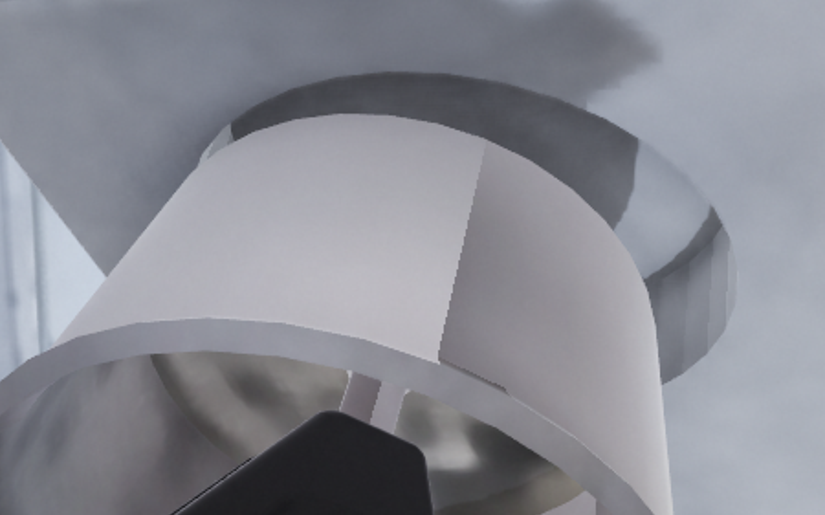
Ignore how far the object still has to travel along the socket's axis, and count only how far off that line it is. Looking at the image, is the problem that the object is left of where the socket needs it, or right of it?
It's left of it.
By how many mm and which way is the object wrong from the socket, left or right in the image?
4.9 mm left
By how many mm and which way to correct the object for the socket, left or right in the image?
4.9 mm right
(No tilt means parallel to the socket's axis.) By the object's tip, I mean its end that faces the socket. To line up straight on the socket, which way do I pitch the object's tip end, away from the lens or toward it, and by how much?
Toward the lens, 12°
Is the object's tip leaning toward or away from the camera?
It's leaning away from the camera.
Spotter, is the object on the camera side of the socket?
No
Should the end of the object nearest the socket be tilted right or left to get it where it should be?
left
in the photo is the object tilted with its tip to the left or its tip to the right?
right
